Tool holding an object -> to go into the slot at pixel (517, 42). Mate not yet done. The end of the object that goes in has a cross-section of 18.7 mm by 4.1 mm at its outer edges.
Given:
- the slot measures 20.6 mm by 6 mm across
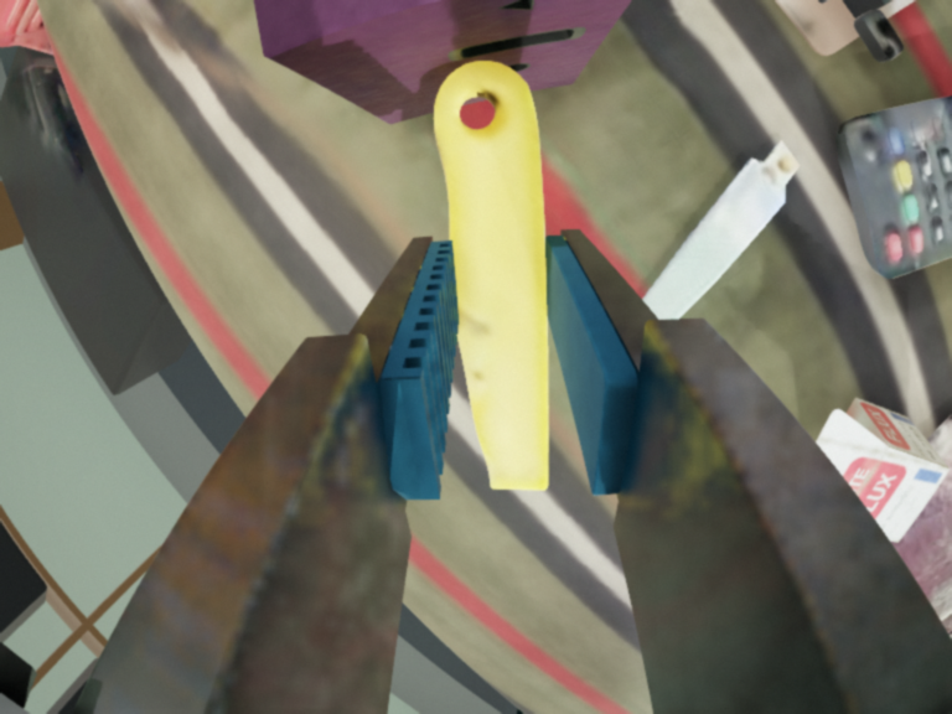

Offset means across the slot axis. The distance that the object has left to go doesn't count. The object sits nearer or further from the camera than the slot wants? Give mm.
Further, 2 mm.

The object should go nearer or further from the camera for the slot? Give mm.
Nearer, 2 mm.

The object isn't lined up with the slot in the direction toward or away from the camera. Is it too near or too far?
Too far

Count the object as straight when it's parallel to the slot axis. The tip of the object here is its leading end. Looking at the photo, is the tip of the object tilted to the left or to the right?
To the right.

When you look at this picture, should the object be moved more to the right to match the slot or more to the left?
right

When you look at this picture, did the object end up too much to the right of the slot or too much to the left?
left

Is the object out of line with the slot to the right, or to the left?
left
